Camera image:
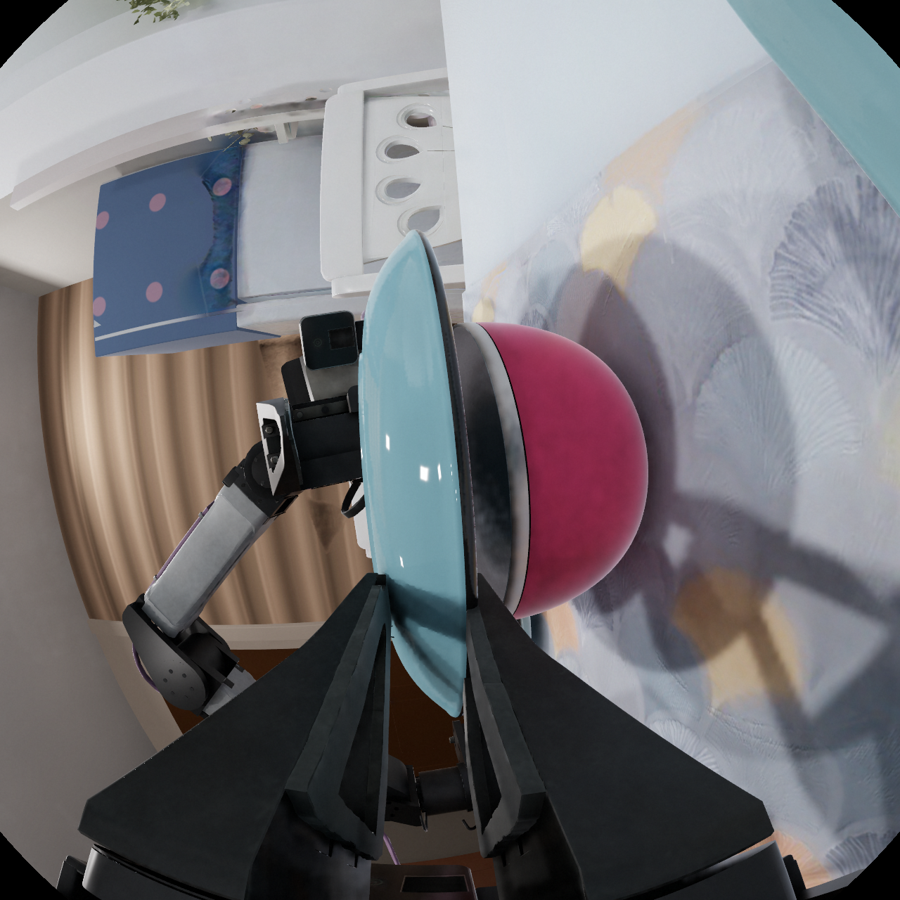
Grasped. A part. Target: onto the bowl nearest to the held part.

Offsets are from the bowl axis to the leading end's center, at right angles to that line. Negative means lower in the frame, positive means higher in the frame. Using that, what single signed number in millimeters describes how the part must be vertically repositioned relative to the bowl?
-2 mm

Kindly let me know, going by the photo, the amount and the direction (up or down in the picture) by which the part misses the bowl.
Up, 2 mm

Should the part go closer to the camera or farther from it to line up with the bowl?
Farther

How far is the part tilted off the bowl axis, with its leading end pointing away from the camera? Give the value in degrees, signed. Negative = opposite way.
-0.9

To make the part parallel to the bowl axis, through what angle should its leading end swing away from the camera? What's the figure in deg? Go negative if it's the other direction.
0.9

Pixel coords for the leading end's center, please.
(424, 474)

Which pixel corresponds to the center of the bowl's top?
(462, 474)

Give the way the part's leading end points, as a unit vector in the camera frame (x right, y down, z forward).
[0.98, -0.08, 0.16]

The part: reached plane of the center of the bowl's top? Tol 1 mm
No

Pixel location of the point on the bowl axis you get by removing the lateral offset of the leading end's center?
(423, 478)

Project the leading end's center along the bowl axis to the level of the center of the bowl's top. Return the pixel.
(464, 470)

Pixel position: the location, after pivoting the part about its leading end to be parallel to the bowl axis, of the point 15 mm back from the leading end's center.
(385, 478)
